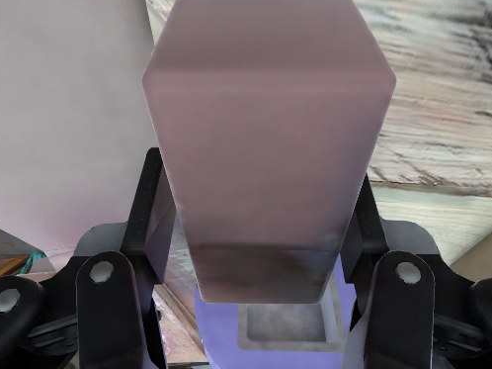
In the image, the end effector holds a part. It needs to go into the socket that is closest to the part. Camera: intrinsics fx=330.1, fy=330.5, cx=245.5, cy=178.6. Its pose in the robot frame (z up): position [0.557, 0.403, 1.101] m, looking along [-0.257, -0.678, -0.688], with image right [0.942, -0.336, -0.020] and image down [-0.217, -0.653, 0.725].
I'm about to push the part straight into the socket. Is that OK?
Not yet. Move the part 16.3 mm to the right and 8.8 mm away from the viewer. Then guide it straight in.

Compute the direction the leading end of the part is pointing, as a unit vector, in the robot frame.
[-0.33, -0.94, -0.01]

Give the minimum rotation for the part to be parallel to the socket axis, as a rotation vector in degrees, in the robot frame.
[-1, 0, 0]

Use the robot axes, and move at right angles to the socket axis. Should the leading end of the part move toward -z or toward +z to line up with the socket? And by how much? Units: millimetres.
6.2 mm -z

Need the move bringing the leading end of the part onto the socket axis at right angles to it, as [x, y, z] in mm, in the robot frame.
[16.5, -5.8, -6.2]

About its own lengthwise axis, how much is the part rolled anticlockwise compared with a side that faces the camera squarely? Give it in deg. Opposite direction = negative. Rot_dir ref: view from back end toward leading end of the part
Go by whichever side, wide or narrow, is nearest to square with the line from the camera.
3

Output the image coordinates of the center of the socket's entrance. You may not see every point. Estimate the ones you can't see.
(288, 292)

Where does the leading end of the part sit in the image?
(259, 248)

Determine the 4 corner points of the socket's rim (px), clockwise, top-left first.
(246, 251), (323, 251), (339, 342), (245, 341)

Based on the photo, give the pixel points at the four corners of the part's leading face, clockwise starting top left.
(212, 203), (305, 203), (320, 306), (202, 305)

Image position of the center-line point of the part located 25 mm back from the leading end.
(261, 212)

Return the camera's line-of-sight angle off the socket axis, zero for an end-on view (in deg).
25

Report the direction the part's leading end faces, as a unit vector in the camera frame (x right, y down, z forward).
[0.01, 0.68, 0.73]

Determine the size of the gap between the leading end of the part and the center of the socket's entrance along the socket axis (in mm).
55.8

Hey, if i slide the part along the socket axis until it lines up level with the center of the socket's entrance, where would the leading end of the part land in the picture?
(257, 302)

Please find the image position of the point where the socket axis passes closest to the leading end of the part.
(299, 236)
